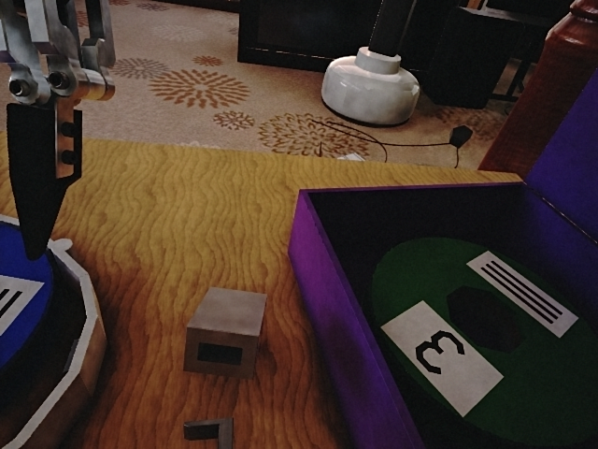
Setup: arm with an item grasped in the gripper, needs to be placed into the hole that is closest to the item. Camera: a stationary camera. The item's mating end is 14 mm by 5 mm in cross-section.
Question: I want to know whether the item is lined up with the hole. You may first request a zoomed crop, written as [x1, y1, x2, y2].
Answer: [150, 299, 300, 449]
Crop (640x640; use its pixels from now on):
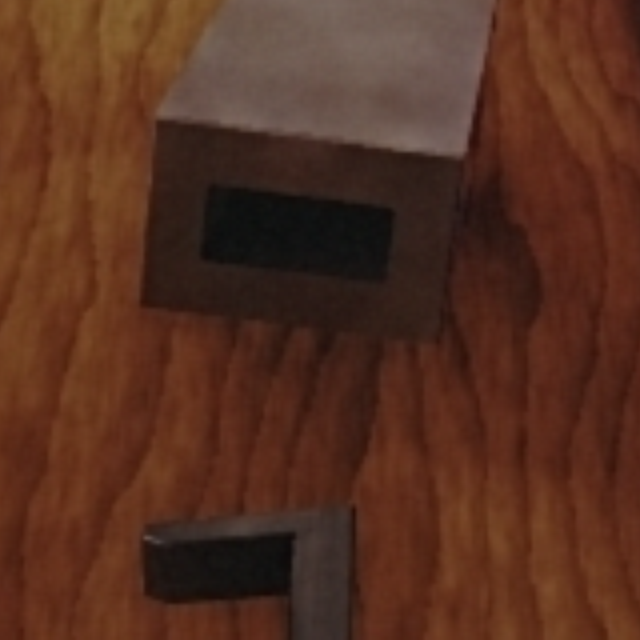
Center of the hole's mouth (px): (297, 234)

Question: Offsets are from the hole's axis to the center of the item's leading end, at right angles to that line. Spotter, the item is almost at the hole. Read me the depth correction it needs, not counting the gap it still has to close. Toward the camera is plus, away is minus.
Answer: +1 mm

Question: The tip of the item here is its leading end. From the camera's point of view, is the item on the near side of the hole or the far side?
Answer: The far side.
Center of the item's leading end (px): (250, 540)
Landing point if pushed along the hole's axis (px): (337, 262)
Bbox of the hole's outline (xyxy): [200, 184, 394, 283]

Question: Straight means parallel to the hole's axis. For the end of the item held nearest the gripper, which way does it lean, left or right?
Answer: right

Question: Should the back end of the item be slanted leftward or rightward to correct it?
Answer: It should be slanted leftward.
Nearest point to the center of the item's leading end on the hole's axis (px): (197, 505)
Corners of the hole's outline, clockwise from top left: (207, 184), (394, 208), (385, 283), (200, 259)
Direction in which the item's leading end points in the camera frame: [-0.16, -0.23, 0.96]
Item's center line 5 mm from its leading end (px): (244, 598)
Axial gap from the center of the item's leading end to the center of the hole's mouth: 32 mm
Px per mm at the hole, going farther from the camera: 10.1

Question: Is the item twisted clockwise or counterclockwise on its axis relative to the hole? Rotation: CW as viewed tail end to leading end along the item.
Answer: Counterclockwise

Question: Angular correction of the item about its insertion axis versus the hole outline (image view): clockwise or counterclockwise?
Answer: clockwise

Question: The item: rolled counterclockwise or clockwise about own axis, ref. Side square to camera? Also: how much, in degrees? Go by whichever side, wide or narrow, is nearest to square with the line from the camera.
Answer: Counterclockwise, 5°
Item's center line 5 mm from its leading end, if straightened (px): (232, 598)
